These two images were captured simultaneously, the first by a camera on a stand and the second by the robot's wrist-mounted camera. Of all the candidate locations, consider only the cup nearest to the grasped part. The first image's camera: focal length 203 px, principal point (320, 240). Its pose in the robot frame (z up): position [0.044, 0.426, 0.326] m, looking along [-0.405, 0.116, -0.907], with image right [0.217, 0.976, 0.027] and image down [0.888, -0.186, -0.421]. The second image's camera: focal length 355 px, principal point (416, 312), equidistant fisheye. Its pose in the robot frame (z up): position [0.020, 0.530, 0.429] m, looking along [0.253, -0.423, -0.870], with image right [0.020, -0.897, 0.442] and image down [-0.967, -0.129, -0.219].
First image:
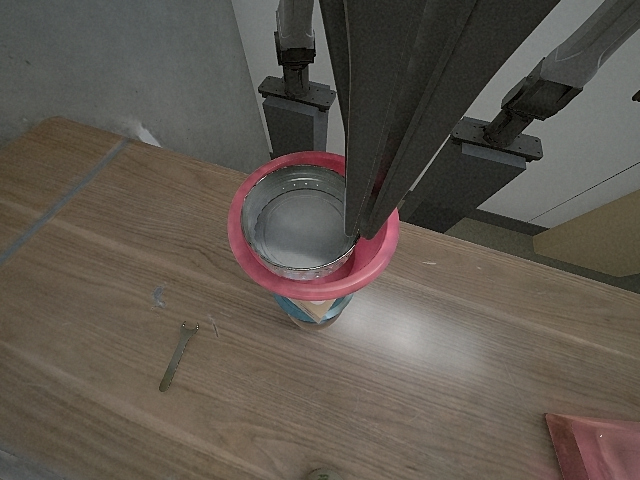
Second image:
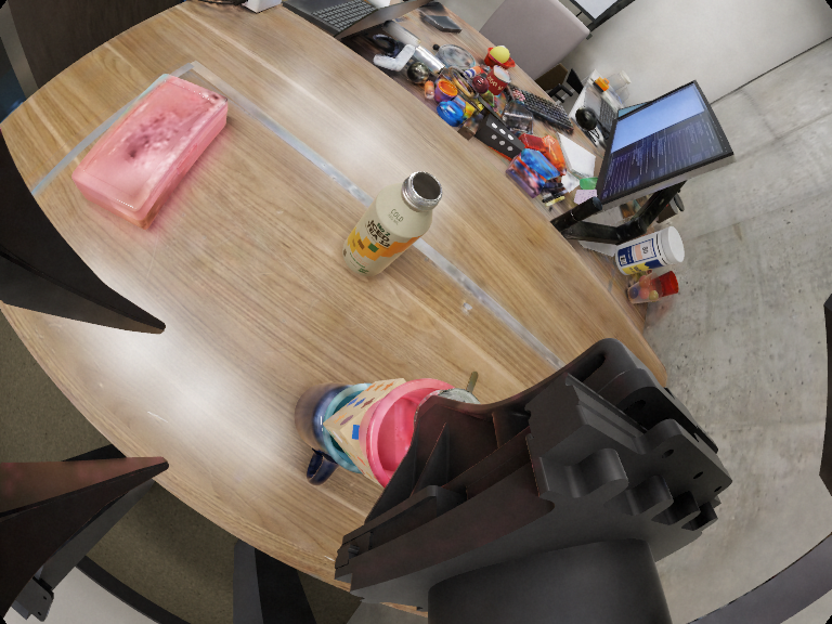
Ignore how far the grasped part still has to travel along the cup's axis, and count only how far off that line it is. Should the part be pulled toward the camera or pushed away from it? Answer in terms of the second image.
pulled
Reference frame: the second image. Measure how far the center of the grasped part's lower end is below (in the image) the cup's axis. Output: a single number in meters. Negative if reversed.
-0.0115
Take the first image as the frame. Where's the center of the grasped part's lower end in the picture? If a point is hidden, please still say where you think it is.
(305, 231)
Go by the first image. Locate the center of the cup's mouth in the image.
(314, 210)
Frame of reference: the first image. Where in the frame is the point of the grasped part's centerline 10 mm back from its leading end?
(304, 217)
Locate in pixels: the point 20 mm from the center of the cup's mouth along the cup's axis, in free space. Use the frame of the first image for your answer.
(314, 176)
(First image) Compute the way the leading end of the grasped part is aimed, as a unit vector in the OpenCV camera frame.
[-0.02, 0.42, 0.91]
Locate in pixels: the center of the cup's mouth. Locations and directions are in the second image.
(429, 441)
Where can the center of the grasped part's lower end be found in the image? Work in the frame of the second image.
(442, 422)
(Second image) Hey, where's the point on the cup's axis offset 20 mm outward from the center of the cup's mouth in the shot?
(448, 445)
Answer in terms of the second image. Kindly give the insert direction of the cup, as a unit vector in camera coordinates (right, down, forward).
[-0.44, 0.22, 0.87]
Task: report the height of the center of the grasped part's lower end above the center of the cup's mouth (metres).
0.0040 m
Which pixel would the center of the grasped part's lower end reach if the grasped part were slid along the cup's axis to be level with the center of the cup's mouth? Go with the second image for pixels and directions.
(438, 422)
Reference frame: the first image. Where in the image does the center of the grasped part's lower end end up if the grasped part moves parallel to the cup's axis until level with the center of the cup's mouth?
(305, 236)
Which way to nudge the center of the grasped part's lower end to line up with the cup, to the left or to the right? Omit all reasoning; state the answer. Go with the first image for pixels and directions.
right
